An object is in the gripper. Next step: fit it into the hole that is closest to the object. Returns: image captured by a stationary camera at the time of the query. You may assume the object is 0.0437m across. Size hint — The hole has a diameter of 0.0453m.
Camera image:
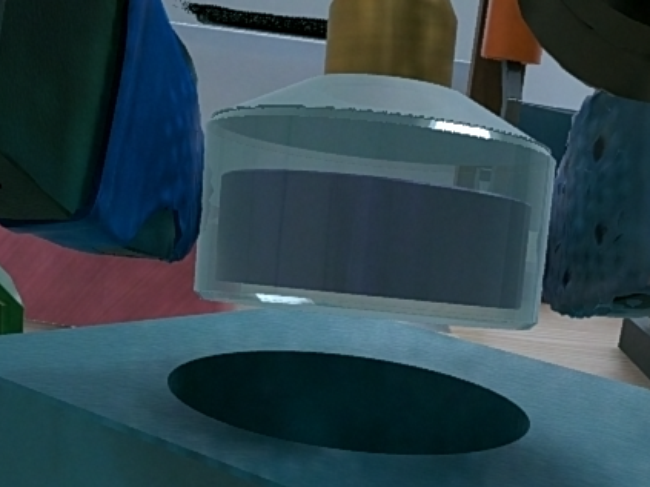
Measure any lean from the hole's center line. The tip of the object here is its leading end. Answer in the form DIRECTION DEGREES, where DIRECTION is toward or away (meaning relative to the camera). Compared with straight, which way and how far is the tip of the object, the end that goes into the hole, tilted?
toward 9

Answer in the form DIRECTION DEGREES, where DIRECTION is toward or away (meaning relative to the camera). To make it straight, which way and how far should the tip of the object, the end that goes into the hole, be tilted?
away 9

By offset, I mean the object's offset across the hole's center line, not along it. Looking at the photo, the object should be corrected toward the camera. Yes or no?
Yes

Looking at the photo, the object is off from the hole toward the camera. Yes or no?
No

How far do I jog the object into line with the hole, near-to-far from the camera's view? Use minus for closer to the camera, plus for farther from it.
-5 mm

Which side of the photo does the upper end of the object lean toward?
The left.

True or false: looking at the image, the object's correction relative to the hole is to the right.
False

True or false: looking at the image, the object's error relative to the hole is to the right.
True

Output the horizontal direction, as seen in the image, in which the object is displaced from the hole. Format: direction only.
right
